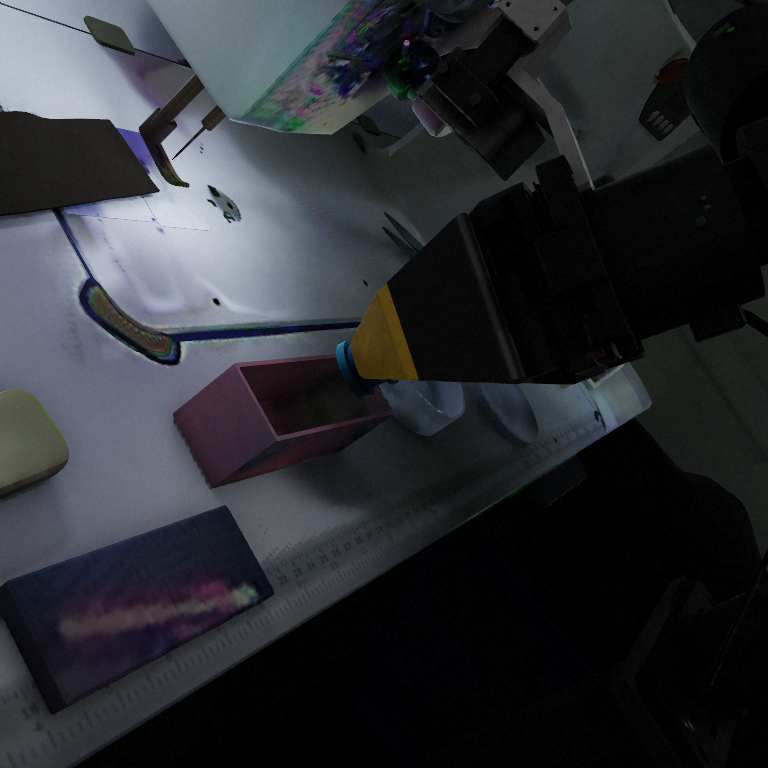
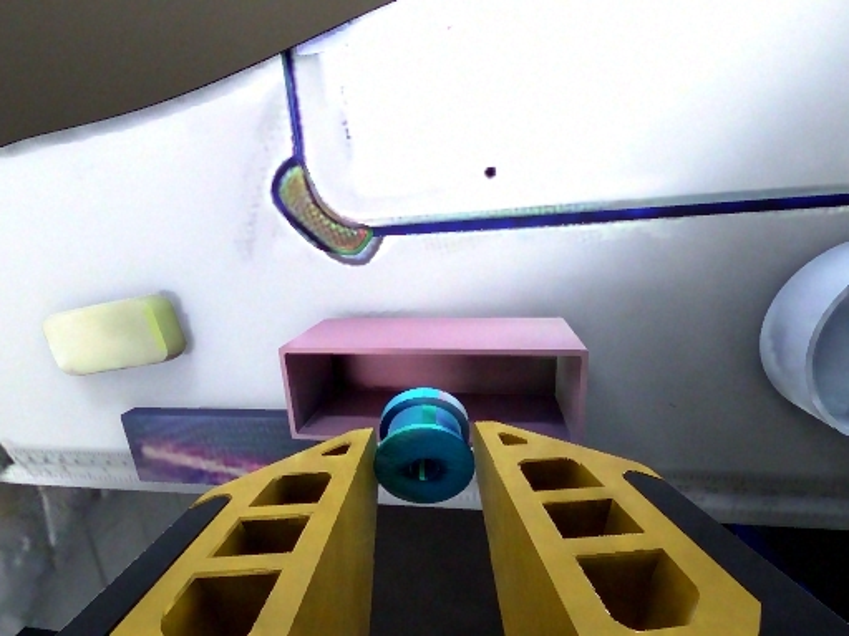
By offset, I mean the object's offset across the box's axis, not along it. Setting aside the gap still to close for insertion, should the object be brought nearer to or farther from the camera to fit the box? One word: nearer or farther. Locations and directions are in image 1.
nearer
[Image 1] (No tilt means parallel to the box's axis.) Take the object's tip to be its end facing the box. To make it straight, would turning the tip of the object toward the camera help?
No
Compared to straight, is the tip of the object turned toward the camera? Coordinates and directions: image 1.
Yes
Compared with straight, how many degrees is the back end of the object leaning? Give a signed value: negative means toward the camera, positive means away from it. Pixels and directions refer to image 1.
+5.4°
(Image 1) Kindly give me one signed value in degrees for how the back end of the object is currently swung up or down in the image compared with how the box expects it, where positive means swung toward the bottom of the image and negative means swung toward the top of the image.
+10.7°
